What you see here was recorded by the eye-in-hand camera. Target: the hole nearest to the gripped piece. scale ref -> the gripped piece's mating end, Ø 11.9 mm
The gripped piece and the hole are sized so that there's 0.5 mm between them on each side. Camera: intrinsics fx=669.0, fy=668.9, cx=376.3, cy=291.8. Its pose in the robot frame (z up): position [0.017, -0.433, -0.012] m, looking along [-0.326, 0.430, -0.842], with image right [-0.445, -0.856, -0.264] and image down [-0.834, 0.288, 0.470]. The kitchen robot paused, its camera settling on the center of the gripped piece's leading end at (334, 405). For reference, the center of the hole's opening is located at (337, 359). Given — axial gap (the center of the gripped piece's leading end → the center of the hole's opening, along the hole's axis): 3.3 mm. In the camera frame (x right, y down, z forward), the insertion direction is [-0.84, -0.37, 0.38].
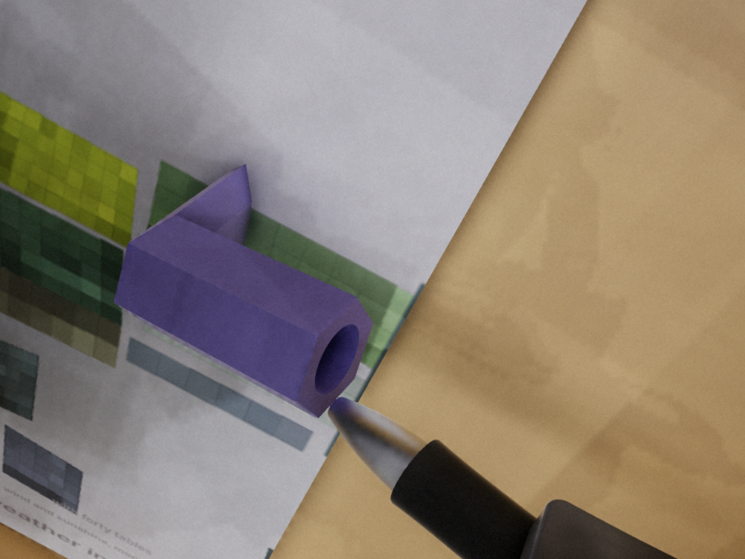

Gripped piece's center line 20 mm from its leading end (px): (430, 482)
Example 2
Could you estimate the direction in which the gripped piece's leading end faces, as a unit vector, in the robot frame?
[0.64, 0.67, -0.38]
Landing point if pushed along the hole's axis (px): (317, 396)
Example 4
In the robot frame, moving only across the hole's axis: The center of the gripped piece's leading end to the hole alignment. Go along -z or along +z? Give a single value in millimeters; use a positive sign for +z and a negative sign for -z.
-4.8
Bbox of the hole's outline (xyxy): [314, 324, 359, 395]
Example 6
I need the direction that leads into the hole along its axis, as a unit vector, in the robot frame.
[0.56, 0.78, -0.28]
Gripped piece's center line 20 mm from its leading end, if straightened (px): (441, 462)
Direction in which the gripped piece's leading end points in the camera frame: [-0.75, -0.52, 0.40]
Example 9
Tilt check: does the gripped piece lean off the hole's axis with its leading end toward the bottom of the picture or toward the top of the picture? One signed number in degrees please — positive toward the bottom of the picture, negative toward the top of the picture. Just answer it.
-10
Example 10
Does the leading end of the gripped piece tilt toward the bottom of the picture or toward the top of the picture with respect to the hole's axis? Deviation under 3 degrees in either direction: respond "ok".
Up
